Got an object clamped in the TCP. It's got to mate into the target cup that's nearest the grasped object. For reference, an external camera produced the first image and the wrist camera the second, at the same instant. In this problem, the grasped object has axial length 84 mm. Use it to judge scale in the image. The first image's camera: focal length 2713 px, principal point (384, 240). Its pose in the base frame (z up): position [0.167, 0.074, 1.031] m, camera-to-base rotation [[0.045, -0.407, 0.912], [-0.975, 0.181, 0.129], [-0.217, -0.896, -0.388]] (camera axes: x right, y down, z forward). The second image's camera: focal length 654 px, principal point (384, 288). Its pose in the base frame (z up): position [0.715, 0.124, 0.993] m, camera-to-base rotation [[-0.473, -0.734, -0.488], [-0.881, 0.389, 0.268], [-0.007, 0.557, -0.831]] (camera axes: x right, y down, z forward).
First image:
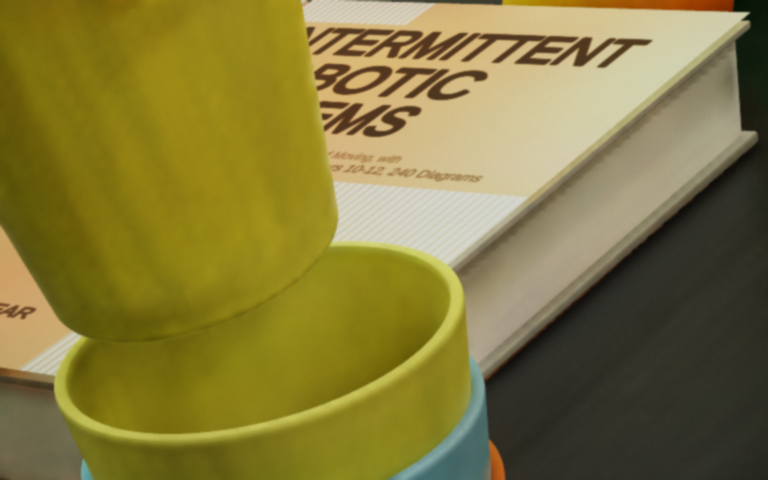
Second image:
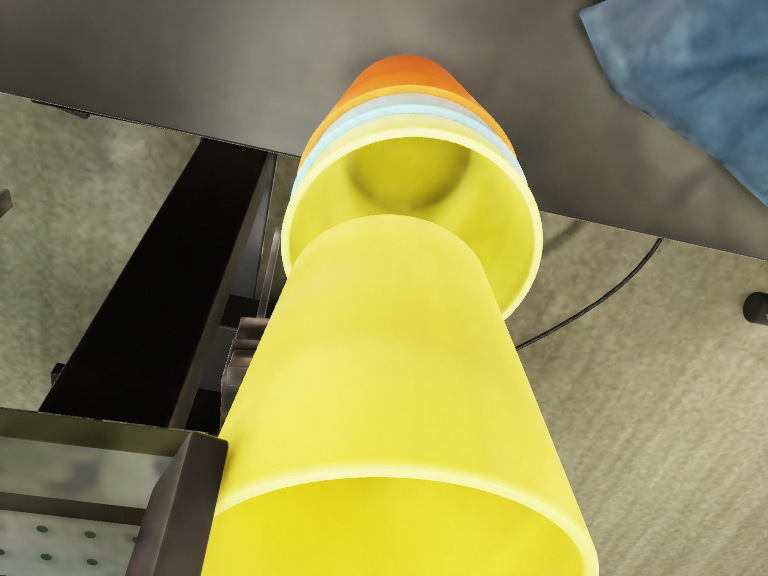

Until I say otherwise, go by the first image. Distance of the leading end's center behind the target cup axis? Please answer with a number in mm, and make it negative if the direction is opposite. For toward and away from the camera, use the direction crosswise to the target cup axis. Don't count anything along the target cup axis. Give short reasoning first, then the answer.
The first image: leading end at (197, 261), target cup at (257, 333)
The second image: leading end at (387, 292), target cup at (411, 254)
Let g be the gap along the axis, d the offset away from the first image's camera, and s the offset to the right in the first image
s ≈ -7.3 mm
In the first image it looks 15.8 mm out along the axis: 0.91 g + 0.41 d = 15.8
In the second image it looks 10.4 mm out along the axis: 0.51 g - 0.69 d - 0.5 s = 10.4
Solving: g = 16.3 mm, d = 2.3 mm
Answer: +2.3
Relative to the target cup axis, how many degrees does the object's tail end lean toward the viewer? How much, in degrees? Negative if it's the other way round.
+5
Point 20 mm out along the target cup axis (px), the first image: (231, 237)
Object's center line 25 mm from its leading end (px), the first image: (153, 146)
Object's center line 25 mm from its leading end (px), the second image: (386, 357)
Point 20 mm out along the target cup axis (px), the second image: (413, 291)
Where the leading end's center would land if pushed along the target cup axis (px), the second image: (387, 262)
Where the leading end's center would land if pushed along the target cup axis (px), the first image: (218, 338)
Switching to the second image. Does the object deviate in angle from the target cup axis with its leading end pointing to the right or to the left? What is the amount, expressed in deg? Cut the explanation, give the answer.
1 deg right
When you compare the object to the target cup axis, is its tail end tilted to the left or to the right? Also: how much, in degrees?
1 deg left
